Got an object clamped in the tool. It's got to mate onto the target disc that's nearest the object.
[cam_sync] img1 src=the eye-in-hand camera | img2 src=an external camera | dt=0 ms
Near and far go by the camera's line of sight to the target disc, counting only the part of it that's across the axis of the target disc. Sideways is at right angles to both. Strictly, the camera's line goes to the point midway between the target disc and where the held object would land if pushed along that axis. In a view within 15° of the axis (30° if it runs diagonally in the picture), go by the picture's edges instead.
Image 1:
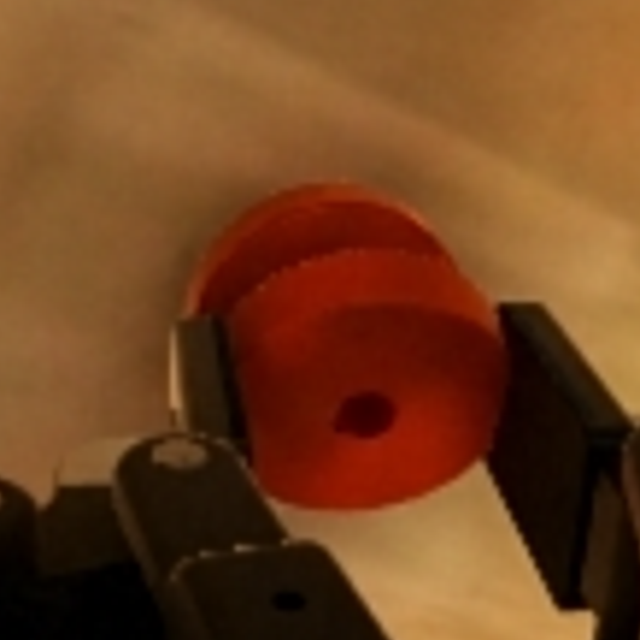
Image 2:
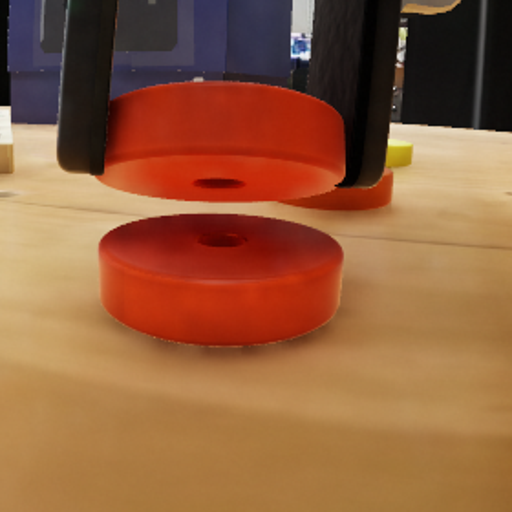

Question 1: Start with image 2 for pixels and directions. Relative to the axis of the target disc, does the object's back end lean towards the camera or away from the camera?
Away

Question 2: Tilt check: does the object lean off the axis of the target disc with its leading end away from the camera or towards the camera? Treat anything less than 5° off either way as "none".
Towards

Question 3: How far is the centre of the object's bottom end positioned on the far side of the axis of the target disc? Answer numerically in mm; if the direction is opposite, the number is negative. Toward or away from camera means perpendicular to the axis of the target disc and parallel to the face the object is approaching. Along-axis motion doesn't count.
-0.8

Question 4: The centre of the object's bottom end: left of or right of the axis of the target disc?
Left
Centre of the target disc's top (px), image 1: [334, 339]
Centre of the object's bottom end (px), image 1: [355, 361]
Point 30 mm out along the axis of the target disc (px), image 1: [390, 446]
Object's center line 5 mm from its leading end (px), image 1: [360, 391]
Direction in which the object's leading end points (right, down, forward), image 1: [-0.02, -0.62, 0.79]
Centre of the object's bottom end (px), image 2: [218, 183]
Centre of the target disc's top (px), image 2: [221, 239]
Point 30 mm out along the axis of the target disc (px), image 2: [227, 38]
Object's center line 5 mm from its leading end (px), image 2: [219, 150]
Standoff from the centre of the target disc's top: 8.7 mm
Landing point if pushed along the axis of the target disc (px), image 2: [216, 241]
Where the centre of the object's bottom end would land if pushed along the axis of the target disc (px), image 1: [340, 334]
